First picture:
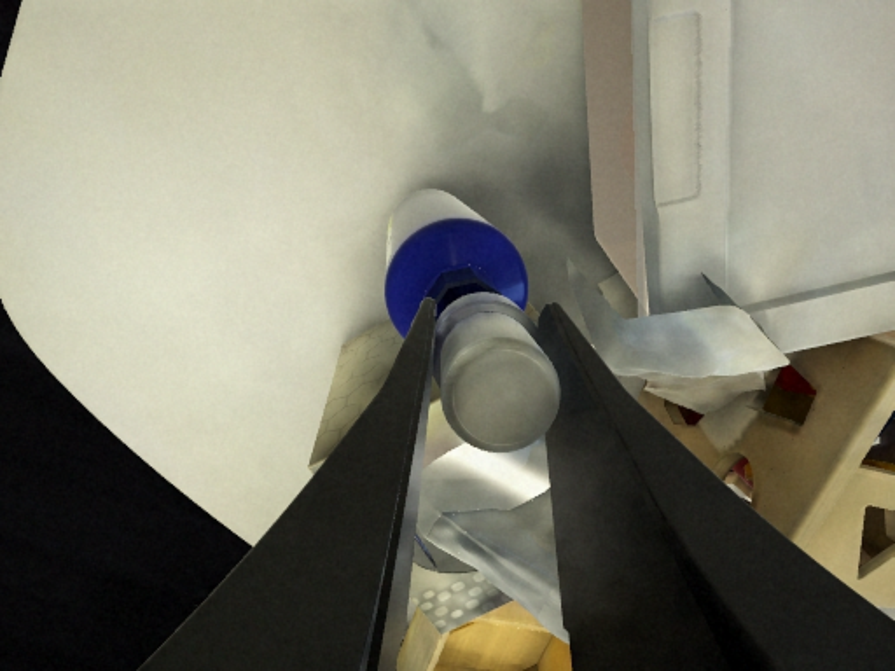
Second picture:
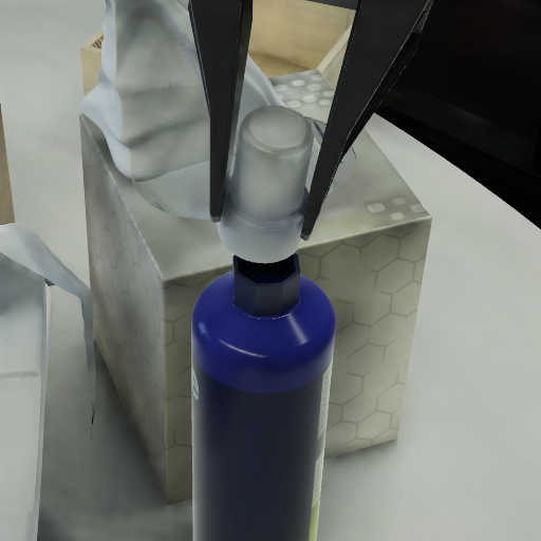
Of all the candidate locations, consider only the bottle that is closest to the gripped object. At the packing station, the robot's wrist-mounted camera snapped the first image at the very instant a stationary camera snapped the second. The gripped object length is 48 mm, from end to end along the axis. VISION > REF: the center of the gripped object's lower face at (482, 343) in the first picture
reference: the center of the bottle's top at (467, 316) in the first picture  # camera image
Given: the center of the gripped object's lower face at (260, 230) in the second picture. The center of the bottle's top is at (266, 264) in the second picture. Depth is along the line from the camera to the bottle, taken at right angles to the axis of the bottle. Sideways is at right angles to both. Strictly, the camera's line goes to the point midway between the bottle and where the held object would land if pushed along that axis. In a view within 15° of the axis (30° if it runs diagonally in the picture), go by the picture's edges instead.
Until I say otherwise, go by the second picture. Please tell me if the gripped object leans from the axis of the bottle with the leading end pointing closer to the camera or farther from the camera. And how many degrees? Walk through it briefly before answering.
If it were straight, the gripped object would be seen about 51° from end-on
It's seen about 41° from end-on
Its rear end leans 51 - 41 = 10° closer to the camera, so its leading end points farther from the camera
=> farther, 10°

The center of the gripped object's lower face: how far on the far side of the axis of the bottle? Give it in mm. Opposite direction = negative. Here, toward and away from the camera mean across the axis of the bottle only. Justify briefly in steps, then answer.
The second picture: leading end at (260, 230), bottle at (266, 264)
The first picture: leading end at (482, 343), bottle at (467, 316)
Let g be the gap along the axis, d the offset away from the second picture's camera, and s the offset to the right in the second picture
s ≈ -2.3 mm
In the second picture it looks 11.1 mm out along the axis: 0.76 g + 0.65 d = 11.1
In the first picture it looks 8.6 mm out along the axis: 0.35 g + 0.88 d - 0.31 s = 8.6
Solving: g = 10.5 mm, d = 4.8 mm
=> 4.8
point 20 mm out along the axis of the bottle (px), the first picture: (478, 340)
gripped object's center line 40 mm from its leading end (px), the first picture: (499, 386)
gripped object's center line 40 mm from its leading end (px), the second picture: (273, 145)
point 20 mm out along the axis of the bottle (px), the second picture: (268, 217)
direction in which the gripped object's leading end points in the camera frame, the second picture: [-0.11, 0.63, 0.77]
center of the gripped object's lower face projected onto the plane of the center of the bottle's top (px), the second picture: (259, 254)
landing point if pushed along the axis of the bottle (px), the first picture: (476, 330)

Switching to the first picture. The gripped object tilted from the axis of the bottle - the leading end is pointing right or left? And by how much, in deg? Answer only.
right, 1°

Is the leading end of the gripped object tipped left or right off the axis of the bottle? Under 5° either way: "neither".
neither
